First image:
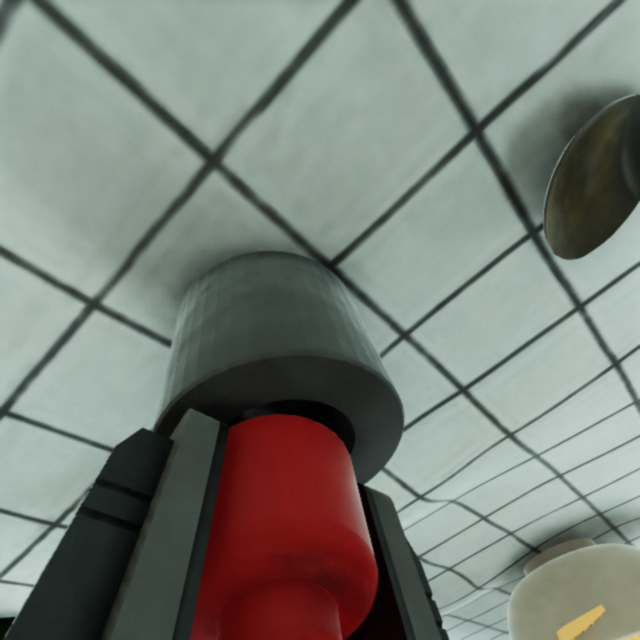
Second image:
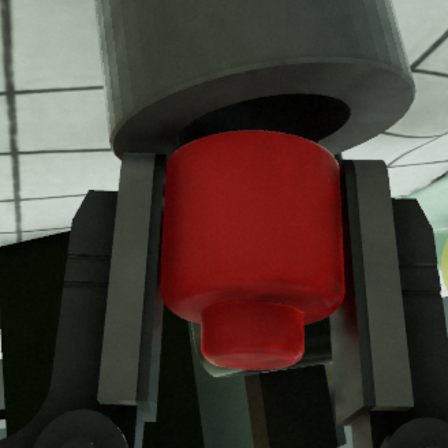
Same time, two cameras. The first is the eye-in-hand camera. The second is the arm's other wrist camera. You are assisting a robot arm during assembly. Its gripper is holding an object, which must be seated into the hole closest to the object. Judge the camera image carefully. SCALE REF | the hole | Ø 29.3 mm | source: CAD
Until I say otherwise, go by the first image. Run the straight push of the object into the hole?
No. Swing the object's tail end 3° right and 13° away from the camera, pivoting on its leading end. Shift the object 2.3 mm right and 2.2 mm away from the camera. Then push it straight in.
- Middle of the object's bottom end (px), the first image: (276, 475)
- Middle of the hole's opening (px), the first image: (285, 450)
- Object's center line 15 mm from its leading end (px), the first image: (277, 551)
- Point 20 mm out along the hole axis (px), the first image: (298, 555)
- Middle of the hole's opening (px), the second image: (263, 130)
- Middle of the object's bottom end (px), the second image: (251, 169)
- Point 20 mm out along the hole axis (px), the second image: (285, 247)
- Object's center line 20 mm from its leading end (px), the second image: (251, 289)
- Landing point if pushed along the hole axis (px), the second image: (245, 131)
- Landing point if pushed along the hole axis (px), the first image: (273, 445)

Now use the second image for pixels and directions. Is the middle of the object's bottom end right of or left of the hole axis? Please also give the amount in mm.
3.1 mm left

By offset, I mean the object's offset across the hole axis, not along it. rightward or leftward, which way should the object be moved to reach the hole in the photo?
rightward
